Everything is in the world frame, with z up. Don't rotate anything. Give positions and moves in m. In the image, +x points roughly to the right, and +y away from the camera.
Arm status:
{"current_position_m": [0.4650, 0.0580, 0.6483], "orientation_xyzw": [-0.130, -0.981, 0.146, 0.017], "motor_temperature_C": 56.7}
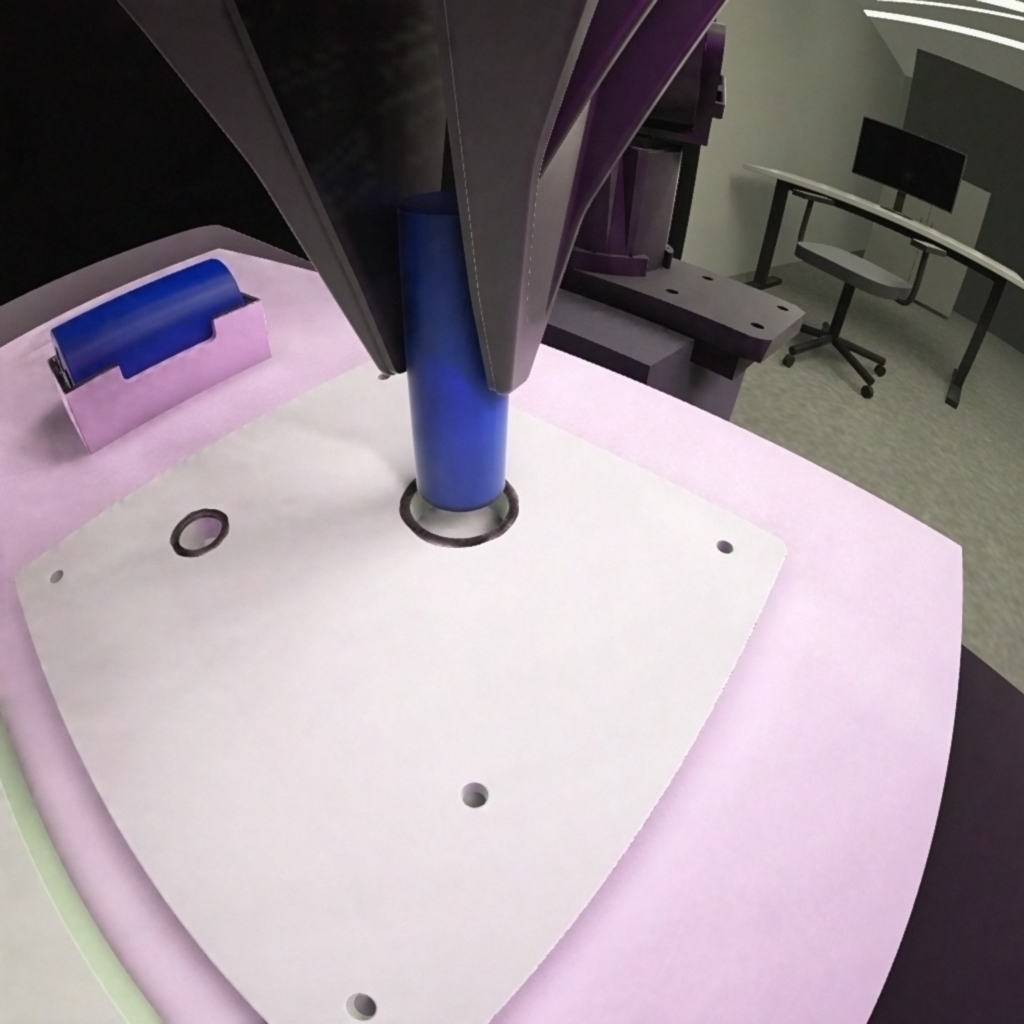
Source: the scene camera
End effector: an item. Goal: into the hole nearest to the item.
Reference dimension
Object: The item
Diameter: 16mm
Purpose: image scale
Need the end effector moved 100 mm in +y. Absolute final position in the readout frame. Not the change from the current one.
[0.4650, 0.1580, 0.6483]

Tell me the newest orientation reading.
[-0.130, -0.981, 0.146, 0.017]

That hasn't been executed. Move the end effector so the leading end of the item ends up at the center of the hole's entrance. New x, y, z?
[0.4649, 0.0559, 0.6456]
